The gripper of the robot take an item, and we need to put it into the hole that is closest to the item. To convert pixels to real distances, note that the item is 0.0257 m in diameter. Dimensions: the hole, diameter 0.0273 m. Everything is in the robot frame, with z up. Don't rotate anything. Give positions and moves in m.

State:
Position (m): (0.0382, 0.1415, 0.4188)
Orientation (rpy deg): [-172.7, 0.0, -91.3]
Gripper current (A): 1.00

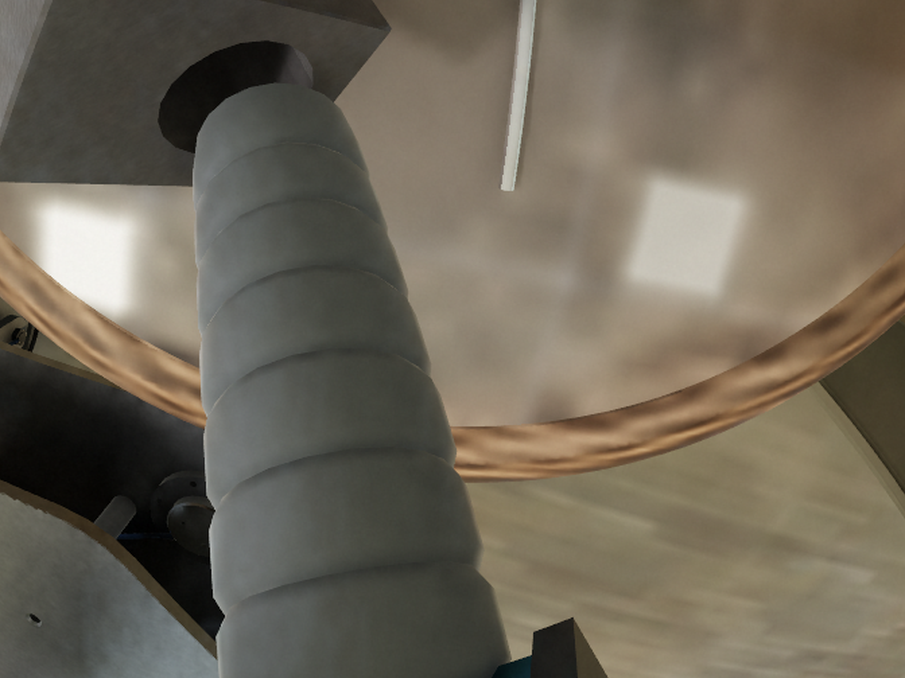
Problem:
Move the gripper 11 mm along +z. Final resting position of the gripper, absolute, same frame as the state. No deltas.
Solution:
(0.0382, 0.1415, 0.4298)
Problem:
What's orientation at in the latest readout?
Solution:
[-172.7, 0.0, -91.3]
